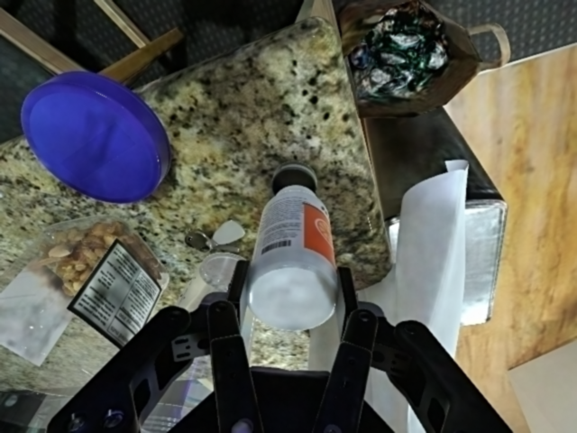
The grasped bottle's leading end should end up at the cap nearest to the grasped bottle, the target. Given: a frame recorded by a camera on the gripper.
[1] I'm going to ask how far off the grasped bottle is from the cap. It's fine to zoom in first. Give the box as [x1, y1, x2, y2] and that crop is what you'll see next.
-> [120, 90, 420, 390]
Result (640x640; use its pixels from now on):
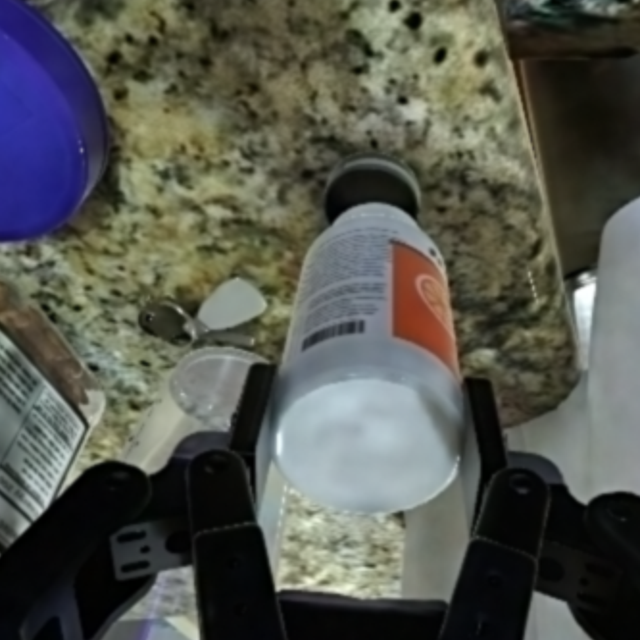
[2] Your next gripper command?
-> Swing the grasped bottle's back end 2° to the left and 10° away from the viewer, pivoting on its leading end. Move the grasped bottle 3.8 mm to the left and 3.9 mm away from the viewer. Then guide it straight in.
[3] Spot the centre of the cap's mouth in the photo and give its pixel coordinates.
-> [370, 209]
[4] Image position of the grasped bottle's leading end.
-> [375, 247]
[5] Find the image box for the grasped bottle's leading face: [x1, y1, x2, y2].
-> [326, 203, 424, 288]
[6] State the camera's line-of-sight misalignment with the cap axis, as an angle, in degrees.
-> 36
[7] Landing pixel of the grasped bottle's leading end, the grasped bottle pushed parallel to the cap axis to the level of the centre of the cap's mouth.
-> [380, 203]
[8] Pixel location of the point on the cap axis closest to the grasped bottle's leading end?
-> [364, 254]
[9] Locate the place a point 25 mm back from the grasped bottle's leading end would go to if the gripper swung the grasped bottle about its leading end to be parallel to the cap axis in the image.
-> [369, 292]
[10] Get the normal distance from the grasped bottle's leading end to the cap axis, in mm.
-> 5.5
